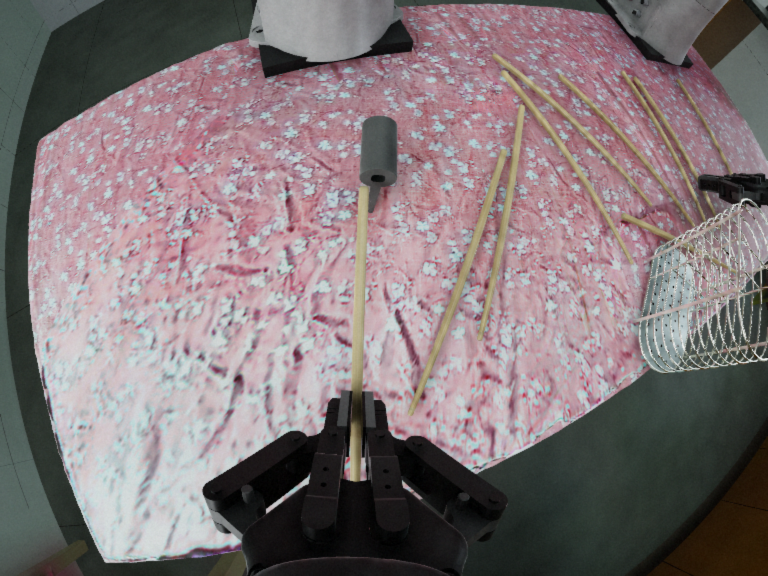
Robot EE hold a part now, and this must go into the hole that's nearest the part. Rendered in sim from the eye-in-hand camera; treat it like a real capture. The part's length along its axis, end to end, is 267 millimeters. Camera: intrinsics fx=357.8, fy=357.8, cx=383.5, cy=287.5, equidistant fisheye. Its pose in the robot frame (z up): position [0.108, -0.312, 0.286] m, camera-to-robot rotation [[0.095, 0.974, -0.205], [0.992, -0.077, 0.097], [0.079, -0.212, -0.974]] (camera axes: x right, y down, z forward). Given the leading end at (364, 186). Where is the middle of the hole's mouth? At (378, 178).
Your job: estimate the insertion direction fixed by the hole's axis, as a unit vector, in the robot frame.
[-0.99, 0.12, 0.00]
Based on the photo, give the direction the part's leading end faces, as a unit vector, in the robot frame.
[-0.99, 0.12, 0.01]
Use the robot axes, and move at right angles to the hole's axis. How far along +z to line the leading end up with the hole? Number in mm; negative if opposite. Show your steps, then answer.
Move right ≈ 9.6 mm, along [0.12, 0.99, 0.03]
Move farther from the camera ≈ 2.5 mm, along [0.00, 0.03, -1.00]
z: 9.6 × 0.03 + 2.5 × -1.0 = -2.2 mm
Final answer: -2.2
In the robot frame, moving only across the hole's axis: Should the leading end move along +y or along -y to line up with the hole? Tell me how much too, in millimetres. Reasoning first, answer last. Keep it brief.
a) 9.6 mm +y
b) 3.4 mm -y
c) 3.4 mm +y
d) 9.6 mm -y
Move right ≈ 9.6 mm, along [0.12, 0.99, 0.03]
Move farther from the camera ≈ 2.5 mm, along [0.00, 0.03, -1.00]
y: 9.6 × 0.99 + 2.5 × 0.03 = 9.6 mm
Final answer: a
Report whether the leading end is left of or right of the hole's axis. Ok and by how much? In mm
Left, 9.6 mm
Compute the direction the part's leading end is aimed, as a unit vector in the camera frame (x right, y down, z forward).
[0.02, -0.98, 0.21]
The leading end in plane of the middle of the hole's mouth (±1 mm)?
No
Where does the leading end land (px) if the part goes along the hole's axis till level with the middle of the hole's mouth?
(364, 176)
